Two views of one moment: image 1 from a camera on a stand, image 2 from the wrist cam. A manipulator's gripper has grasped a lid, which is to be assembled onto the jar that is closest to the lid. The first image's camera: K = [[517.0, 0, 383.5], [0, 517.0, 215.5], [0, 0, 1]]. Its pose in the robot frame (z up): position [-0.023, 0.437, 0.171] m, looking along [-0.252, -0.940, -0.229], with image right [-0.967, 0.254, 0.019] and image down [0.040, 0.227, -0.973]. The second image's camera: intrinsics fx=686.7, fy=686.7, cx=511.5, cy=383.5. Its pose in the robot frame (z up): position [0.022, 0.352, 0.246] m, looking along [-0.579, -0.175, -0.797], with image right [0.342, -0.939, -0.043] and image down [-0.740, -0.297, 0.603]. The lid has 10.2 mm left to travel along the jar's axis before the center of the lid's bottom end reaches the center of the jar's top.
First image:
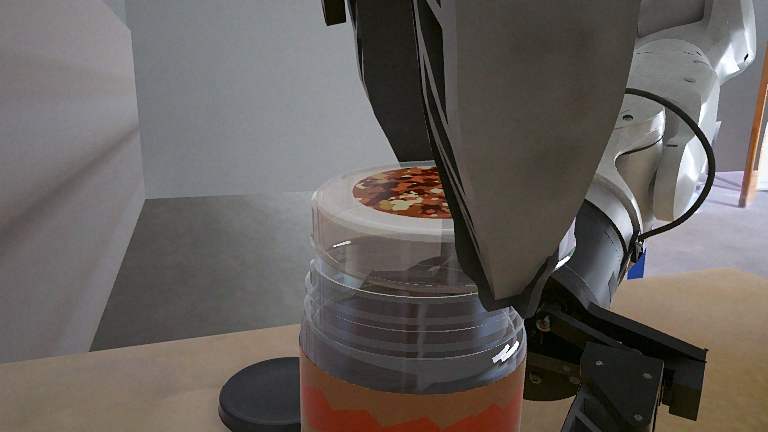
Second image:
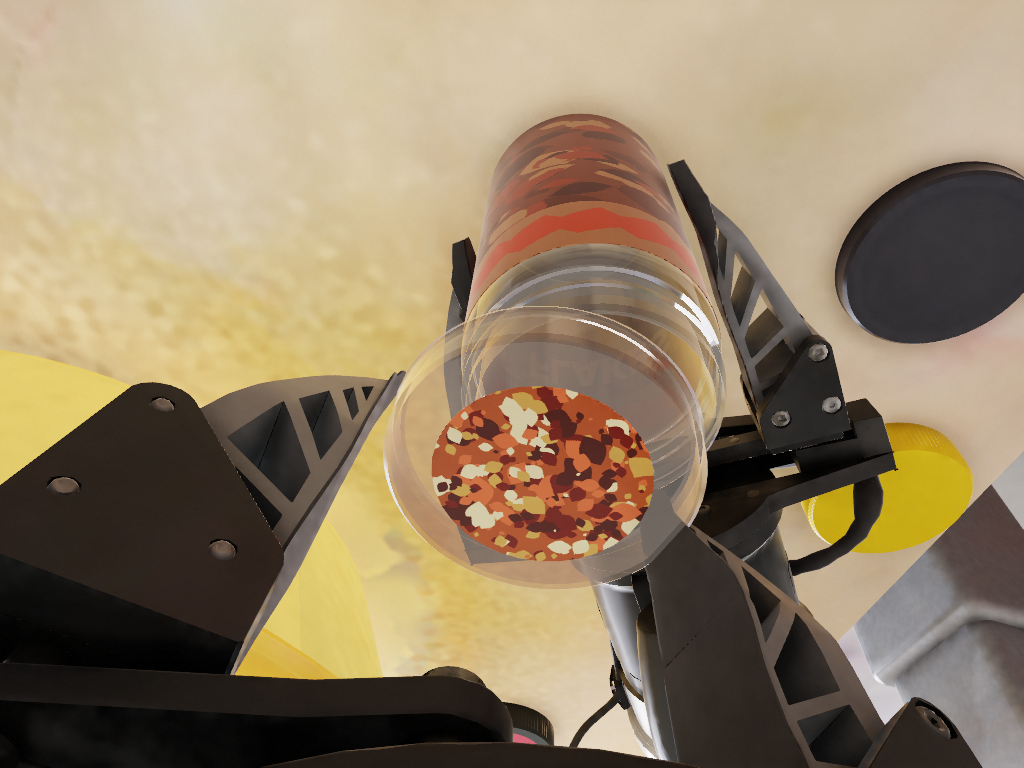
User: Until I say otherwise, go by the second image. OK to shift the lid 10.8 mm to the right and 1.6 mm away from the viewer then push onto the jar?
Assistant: No. Tilt the lid's back end 3° to the right and 6° away from the viewer, pivoting on its leading end. Then make that move, and slide it straight on.
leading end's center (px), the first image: (439, 233)
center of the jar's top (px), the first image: (414, 259)
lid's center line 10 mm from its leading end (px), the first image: (440, 196)
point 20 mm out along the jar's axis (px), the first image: (416, 189)
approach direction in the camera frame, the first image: [-0.02, 0.97, 0.23]
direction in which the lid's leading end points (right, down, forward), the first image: [0.02, 0.94, 0.33]
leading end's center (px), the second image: (545, 444)
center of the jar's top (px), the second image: (593, 417)
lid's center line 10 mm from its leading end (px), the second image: (541, 474)
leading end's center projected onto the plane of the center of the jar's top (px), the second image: (545, 413)
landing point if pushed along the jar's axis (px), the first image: (437, 271)
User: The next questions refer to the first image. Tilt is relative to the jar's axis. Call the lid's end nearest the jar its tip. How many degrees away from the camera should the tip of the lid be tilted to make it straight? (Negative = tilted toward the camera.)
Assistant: -6°
